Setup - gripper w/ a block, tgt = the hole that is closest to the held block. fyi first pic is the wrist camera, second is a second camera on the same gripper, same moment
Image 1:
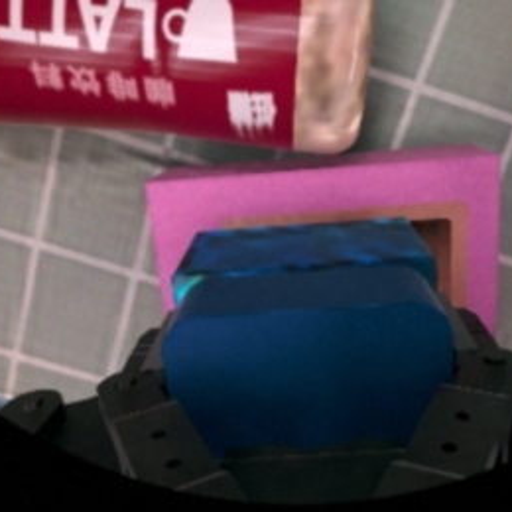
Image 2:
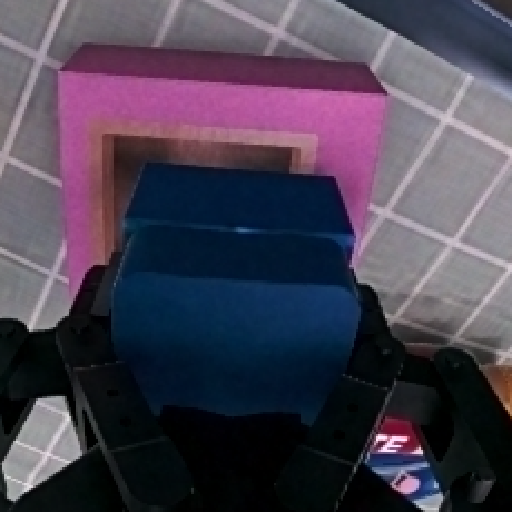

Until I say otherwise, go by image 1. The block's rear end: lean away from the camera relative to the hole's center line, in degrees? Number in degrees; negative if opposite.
3
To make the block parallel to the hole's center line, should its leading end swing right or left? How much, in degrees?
1° right
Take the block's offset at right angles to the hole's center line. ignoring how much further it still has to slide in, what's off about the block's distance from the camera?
it's too close
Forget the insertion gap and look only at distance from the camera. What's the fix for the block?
Move it away from the camera.
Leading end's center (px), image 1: [307, 321]
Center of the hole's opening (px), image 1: [348, 325]
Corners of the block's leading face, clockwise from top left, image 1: [194, 231], [407, 216], [408, 402], [219, 413]
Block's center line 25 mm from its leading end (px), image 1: [309, 358]
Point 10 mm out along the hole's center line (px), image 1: [350, 337]
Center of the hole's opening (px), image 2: [196, 226]
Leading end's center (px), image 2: [232, 251]
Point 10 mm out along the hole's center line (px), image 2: [194, 242]
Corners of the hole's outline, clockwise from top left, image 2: [101, 132], [301, 147], [279, 303], [105, 290]
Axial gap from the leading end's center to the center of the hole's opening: 6.9 mm
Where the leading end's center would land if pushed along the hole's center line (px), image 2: [232, 240]
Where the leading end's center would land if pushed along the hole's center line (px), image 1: [307, 313]
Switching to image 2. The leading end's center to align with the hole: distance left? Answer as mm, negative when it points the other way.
13.0
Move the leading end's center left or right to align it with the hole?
Left
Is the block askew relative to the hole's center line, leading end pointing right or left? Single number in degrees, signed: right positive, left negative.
1
